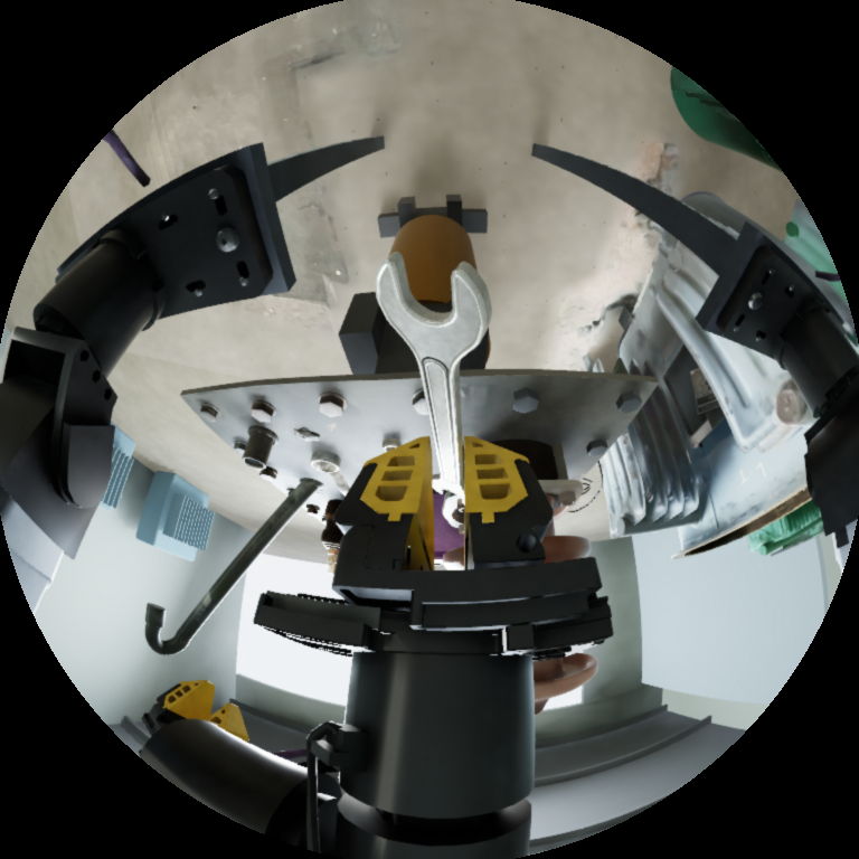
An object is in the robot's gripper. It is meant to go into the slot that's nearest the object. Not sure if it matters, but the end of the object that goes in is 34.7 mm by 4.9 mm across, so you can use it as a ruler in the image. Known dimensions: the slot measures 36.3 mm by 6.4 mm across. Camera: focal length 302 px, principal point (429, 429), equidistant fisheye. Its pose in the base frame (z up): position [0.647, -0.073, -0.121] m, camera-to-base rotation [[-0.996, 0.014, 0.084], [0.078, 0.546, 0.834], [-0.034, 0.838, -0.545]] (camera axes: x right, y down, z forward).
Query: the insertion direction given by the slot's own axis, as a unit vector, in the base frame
[0.00, 1.00, 0.00]

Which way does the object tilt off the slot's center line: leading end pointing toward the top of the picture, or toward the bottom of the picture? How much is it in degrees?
up, 3.5 degrees

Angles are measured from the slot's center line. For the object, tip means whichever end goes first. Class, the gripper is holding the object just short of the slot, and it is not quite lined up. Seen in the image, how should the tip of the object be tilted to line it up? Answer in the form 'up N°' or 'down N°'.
down 3.5°

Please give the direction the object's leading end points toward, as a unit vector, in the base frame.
[-0.03, 1.00, -0.06]

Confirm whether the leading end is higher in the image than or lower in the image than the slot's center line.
higher

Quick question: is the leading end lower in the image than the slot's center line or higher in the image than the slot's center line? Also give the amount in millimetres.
higher, 18.9 mm

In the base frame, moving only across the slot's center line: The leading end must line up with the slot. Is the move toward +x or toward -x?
+x

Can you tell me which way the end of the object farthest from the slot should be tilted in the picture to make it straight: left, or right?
Right

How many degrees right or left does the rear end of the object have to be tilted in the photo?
1.6° right.

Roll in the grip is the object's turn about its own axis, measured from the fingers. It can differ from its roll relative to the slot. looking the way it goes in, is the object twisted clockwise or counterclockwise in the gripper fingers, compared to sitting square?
clockwise

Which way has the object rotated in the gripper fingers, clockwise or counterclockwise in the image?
Clockwise

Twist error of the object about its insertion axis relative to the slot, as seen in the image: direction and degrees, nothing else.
clockwise 26.6°

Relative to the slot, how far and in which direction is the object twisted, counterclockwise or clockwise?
It's twisted 26.6° clockwise.
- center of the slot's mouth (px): (447, 554)
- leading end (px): (453, 496)
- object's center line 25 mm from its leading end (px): (452, 485)
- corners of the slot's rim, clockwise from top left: (432, 551), (463, 551), (463, 556), (431, 556)
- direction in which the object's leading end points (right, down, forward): [0.11, 0.49, 0.86]

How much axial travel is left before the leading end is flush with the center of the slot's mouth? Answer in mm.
Can't tell exactly when looking along the axis: about 113 to 149 mm. A look from the side would settle it.
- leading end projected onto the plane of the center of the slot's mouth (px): (454, 538)
